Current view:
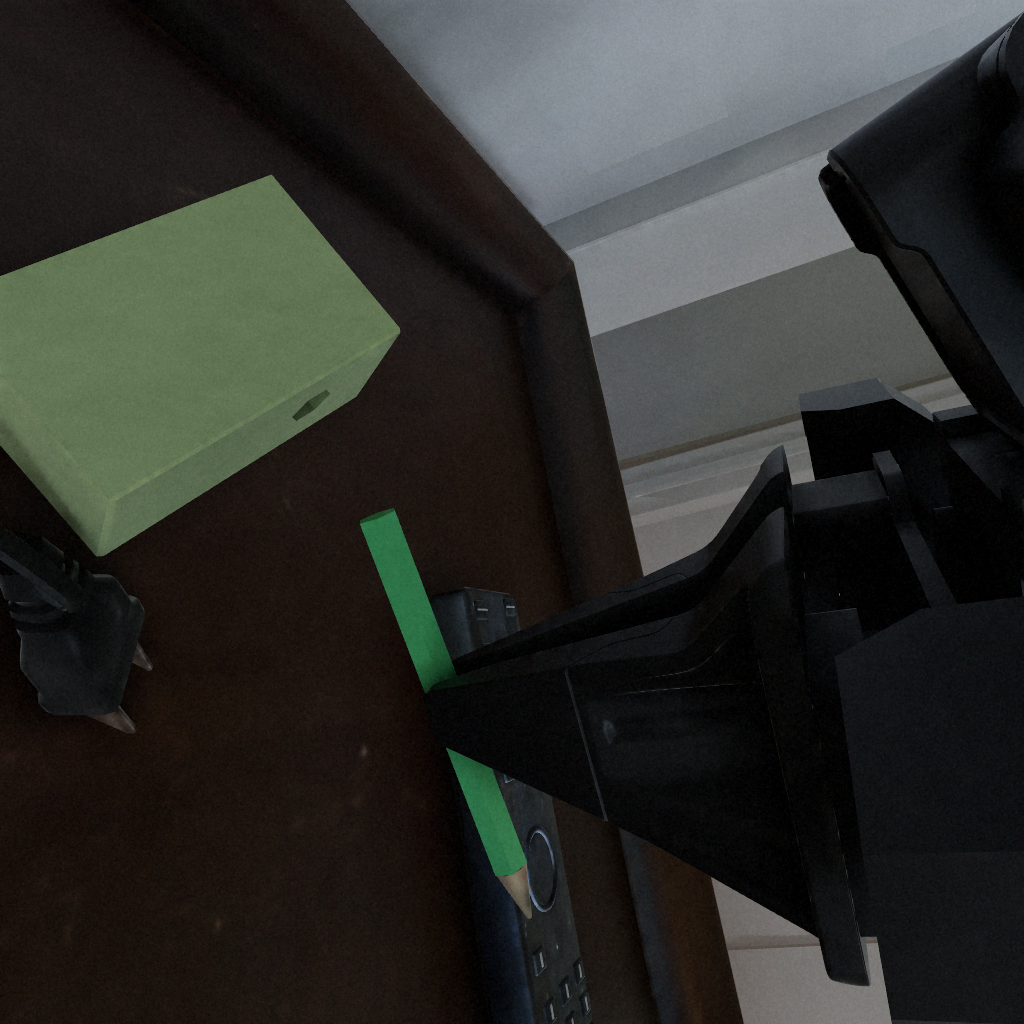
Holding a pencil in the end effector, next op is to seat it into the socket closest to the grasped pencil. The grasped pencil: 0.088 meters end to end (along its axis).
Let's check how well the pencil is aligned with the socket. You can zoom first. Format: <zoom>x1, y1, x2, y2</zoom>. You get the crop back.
<zoom>240, 390, 560, 710</zoom>
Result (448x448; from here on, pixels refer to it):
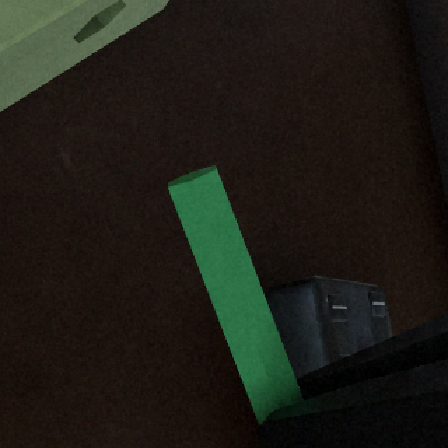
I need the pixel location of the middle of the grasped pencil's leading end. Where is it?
(191, 175)
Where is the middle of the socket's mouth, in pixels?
(100, 21)
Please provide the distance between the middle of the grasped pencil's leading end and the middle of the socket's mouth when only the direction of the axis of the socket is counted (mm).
21 mm
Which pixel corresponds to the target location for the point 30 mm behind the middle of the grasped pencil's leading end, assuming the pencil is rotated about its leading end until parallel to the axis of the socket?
(337, 348)
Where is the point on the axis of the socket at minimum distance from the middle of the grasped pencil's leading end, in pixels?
(210, 152)
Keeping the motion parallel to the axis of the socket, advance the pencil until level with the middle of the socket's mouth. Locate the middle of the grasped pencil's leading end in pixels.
(89, 54)
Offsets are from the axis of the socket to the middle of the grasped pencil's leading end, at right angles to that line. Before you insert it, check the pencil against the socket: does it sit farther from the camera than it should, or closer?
Farther
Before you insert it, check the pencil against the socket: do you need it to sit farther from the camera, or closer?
Closer
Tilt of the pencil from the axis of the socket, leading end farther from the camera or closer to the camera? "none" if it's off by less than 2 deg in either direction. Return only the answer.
Closer
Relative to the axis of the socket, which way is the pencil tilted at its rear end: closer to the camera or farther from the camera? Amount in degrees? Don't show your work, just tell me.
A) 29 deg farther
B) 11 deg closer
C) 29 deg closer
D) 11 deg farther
D
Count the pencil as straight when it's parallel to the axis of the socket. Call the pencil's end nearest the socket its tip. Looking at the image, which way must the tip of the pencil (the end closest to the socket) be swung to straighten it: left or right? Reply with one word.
left
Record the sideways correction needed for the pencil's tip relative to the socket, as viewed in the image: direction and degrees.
Left, 19°
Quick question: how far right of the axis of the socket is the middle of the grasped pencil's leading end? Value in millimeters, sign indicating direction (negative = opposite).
-4
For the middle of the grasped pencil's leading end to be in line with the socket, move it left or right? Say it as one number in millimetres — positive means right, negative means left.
4
